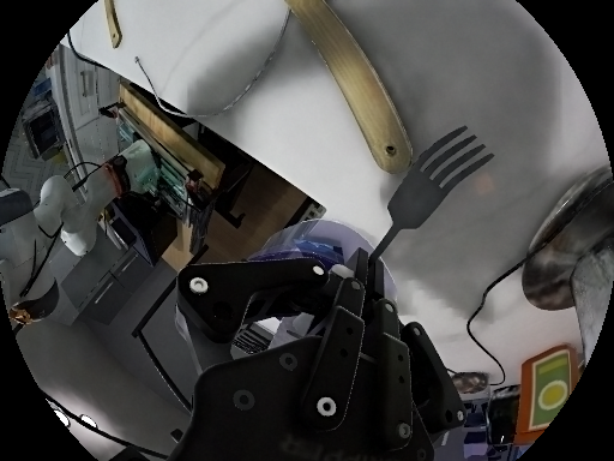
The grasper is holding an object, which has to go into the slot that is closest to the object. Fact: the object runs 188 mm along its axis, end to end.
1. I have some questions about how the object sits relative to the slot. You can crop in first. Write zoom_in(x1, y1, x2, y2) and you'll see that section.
zoom_in(240, 270, 360, 390)
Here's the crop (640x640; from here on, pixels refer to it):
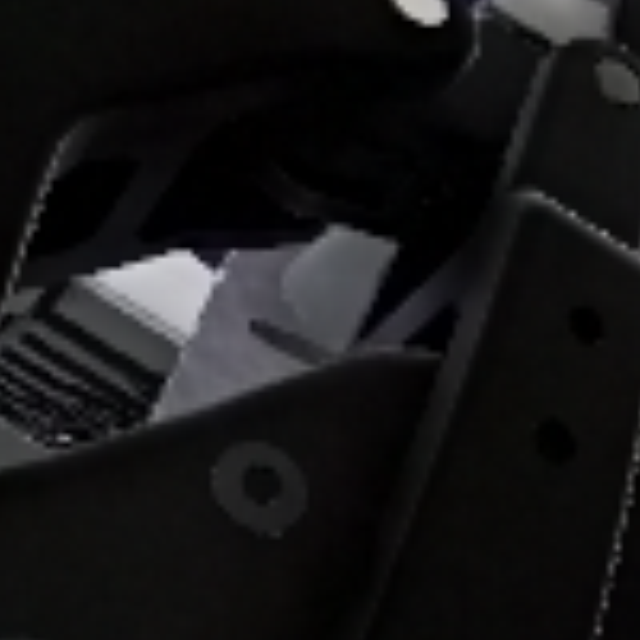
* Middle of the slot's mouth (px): x=312, y=354
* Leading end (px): x=318, y=326
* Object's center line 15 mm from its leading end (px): x=360, y=287
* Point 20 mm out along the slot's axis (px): x=338, y=329
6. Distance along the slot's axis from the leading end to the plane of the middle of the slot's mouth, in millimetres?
Hard to tell at this size: about 0 to 18 mm. A closer look would settle it.
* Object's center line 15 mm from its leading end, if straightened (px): x=338, y=305
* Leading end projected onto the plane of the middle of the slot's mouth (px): x=314, y=330
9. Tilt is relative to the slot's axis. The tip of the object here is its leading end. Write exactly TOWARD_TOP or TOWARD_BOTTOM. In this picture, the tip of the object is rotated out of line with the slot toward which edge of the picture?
TOWARD_BOTTOM
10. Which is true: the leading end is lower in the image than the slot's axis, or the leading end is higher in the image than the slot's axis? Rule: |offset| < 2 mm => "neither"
Higher
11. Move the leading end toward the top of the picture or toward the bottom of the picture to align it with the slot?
Down
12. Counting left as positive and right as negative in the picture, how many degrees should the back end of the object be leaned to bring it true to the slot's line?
14°
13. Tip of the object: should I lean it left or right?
Right.
